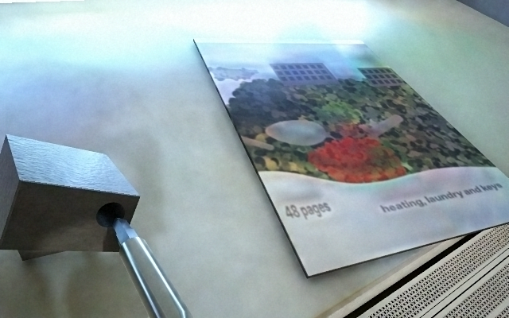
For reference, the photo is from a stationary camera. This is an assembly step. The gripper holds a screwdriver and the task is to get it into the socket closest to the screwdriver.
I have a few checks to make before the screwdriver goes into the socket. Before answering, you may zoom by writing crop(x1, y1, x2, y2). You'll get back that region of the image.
crop(80, 190, 180, 290)
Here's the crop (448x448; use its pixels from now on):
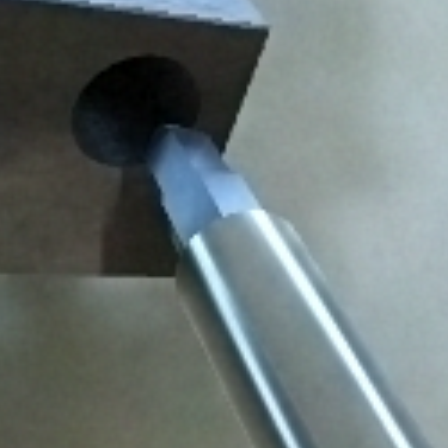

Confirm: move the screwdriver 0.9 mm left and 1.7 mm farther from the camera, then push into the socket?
Not yet. That move goes the wrong way. Tilt the screwdriver's rear end 5.0 degrees farther from the camera, pivoting on its leading end. Move the screwdriver 0.9 mm left and 1.7 mm closer to the camera. Then guide it straight in.

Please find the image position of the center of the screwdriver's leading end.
(165, 133)

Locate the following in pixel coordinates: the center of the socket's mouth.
(137, 111)

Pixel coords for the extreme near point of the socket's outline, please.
(108, 66)

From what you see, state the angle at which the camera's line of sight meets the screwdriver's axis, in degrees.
30.1 degrees

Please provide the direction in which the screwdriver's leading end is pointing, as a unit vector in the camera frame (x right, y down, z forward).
[-0.54, -0.31, 0.78]

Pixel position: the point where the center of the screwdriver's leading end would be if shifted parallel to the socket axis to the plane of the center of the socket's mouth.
(156, 120)

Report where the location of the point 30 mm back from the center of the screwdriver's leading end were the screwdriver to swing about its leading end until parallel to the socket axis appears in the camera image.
(302, 343)
